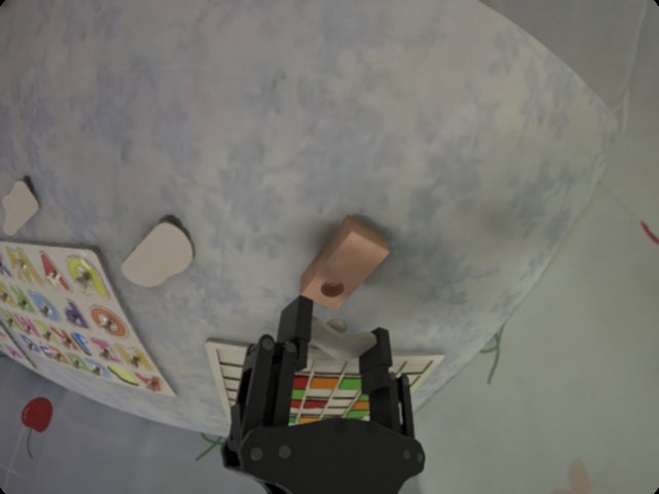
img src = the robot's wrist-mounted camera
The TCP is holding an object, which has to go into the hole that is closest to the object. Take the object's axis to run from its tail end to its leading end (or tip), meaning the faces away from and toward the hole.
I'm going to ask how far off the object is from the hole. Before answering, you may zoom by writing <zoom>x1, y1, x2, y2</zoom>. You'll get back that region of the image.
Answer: <zoom>290, 270, 400, 380</zoom>
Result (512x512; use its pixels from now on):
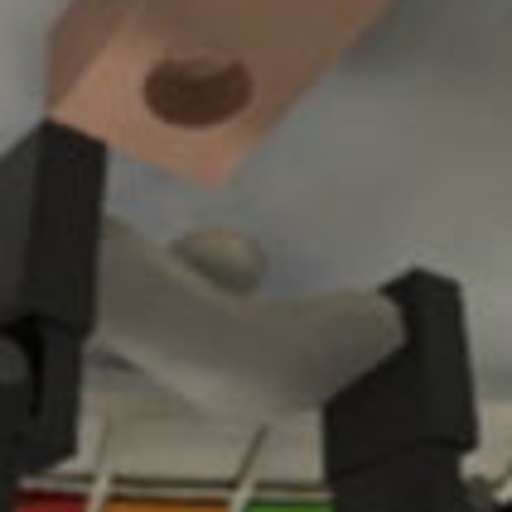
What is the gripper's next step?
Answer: Shift the object 3.8 mm towards the camera. Then slide it straight in.
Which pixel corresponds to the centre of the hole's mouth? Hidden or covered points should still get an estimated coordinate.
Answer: [197, 89]
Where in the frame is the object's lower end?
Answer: [210, 245]
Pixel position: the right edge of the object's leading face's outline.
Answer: [256, 240]
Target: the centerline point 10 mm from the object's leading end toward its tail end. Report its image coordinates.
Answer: [218, 313]
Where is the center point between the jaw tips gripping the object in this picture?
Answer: [224, 275]
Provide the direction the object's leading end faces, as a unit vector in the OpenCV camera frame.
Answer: [-0.07, -0.58, 0.81]
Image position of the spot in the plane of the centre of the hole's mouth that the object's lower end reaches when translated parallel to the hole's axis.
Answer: [197, 110]
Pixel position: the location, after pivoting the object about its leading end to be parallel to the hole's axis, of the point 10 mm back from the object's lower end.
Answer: [217, 313]
